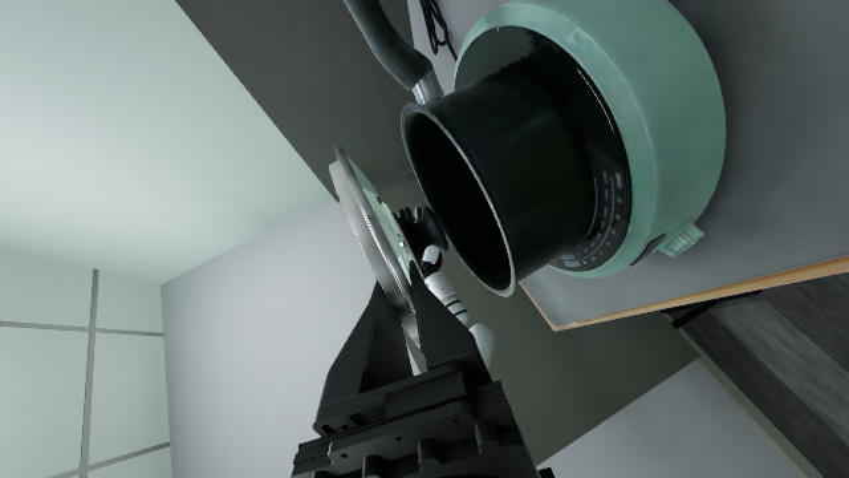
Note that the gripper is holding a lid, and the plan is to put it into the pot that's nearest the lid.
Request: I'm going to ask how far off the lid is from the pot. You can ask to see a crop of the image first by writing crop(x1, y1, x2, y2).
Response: crop(280, 0, 710, 430)
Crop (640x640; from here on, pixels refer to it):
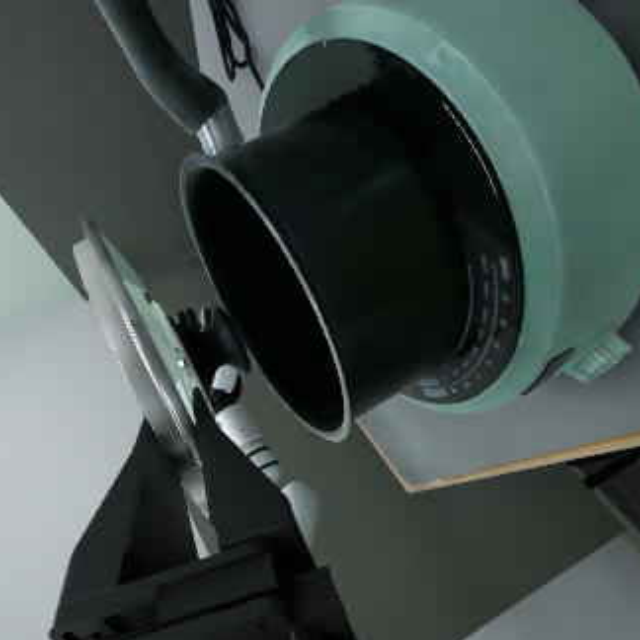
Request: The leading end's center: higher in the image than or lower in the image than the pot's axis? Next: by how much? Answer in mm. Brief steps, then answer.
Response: Leading end at [236, 337], pot at [255, 309]
Gap along the axis ≈ 19.3 mm
Pushed straight in, it lands at [263, 323]
Its miss has a component of 15.6 px toward the bottom of the picture
Scale that way ≈ 1.58 px/mm
Offset = 15.6 / 1.58 = 9.9 mm
Answer: 9.9 mm lower
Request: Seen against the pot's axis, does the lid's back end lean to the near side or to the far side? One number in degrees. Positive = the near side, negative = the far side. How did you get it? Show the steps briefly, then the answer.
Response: If it were straight, the lid would be seen about 81° from end-on
It's seen about 79° from end-on
Its back end leans 81 - 79 = 2° to the near side, so its leading end points to the far side
Answer: 2
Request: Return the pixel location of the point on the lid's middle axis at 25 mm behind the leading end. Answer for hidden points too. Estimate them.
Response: [201, 355]
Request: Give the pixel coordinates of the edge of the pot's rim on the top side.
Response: [188, 184]
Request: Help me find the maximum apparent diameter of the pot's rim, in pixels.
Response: 296
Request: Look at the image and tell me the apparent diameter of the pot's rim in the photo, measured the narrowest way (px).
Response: 77
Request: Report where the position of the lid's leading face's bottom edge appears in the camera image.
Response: [251, 366]
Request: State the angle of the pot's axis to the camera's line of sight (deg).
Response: 76
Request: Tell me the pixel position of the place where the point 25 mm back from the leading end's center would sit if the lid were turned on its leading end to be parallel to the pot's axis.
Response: [202, 356]
